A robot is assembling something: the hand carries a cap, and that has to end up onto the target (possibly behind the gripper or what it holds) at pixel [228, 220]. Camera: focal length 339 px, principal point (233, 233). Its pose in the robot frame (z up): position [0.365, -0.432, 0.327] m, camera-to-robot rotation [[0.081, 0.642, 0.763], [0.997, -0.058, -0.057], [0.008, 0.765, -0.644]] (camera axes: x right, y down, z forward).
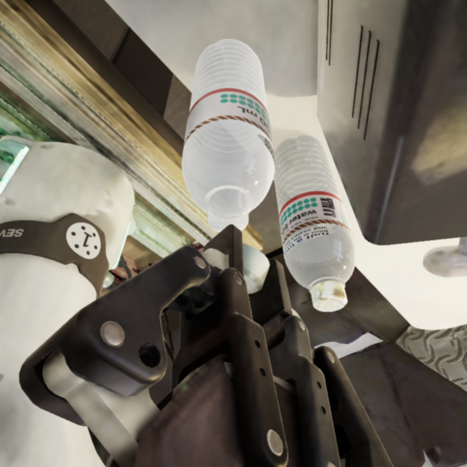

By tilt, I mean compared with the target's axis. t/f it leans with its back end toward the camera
false

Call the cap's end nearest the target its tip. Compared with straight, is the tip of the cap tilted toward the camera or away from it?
The tip is tilted 5° toward the camera.

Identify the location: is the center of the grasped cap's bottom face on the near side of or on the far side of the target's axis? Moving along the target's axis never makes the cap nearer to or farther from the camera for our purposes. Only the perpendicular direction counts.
Near side

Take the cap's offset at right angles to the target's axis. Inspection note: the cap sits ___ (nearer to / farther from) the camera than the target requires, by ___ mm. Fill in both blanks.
Nearer to, 2.8 mm

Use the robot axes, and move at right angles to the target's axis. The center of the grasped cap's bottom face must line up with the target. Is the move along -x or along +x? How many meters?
+x, 0.0023 m

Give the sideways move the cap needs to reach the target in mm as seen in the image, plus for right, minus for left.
-8.7 mm

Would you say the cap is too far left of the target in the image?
No

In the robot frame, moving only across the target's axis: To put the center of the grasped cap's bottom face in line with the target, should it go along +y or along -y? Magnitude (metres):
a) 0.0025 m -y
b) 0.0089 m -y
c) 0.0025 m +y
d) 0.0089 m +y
b

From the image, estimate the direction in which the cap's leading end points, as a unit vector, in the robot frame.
[-0.06, 0.36, -0.93]

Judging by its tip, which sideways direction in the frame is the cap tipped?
Right

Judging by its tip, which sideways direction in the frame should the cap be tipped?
Left
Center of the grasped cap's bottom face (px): (244, 258)
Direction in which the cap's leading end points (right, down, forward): [0.35, -0.77, 0.53]
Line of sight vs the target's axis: 48°
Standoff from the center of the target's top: 0.0292 m
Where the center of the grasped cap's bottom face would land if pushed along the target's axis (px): (243, 217)
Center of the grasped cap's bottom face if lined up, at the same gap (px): (228, 261)
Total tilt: 22°
